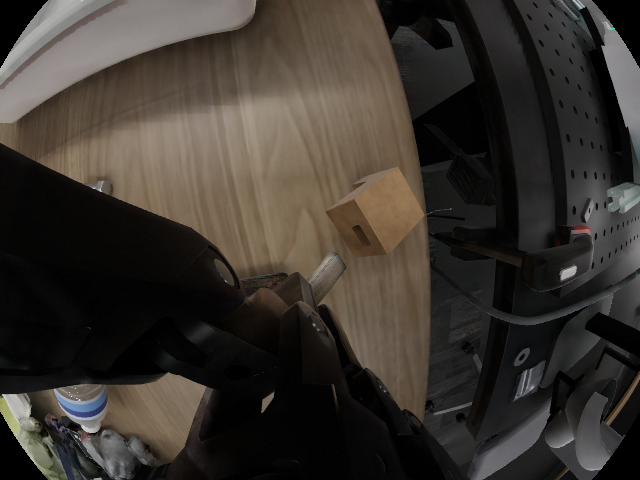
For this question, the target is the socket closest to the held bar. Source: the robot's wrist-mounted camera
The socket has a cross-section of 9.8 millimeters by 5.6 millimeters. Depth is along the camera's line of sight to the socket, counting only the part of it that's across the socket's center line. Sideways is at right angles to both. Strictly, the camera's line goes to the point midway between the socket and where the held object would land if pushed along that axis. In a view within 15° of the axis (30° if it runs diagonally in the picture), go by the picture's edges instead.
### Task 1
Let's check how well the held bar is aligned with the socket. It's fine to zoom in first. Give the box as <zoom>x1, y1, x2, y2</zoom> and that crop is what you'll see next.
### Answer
<zoom>290, 190, 390, 290</zoom>
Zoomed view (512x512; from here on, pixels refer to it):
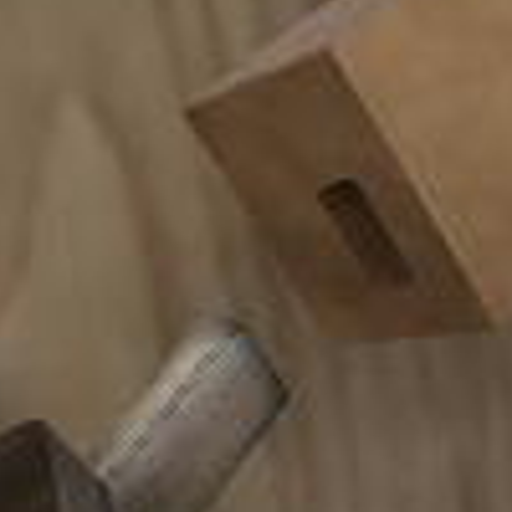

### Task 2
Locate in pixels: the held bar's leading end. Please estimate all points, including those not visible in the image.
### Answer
[247, 355]

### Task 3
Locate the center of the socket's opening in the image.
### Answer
[365, 235]

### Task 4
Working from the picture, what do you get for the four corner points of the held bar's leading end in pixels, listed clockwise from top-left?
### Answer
[198, 313], [239, 316], [296, 397], [255, 392]

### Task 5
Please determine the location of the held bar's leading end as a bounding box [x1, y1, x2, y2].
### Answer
[198, 313, 296, 397]

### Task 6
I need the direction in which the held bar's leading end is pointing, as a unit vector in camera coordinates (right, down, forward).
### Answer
[0.59, -0.67, 0.45]

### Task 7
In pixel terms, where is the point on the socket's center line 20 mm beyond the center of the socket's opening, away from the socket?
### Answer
[186, 392]

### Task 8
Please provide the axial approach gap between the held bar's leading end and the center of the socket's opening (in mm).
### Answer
10 mm

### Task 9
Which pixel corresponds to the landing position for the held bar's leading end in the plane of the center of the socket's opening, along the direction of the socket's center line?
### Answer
[326, 285]

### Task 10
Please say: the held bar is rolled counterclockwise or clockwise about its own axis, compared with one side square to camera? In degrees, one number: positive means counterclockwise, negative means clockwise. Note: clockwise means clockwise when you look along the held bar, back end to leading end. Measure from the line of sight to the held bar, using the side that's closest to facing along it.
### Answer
-34

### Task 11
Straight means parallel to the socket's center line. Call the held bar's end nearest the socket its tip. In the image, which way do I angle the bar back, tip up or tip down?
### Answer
Tip down

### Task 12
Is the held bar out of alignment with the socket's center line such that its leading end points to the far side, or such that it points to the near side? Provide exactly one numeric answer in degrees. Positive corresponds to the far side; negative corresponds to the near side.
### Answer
0

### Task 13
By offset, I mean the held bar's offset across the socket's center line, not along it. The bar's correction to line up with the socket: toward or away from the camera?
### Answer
Toward

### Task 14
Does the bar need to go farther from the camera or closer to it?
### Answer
Closer to the camera, by 10 mm.

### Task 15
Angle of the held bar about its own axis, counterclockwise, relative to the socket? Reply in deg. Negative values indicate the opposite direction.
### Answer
-11
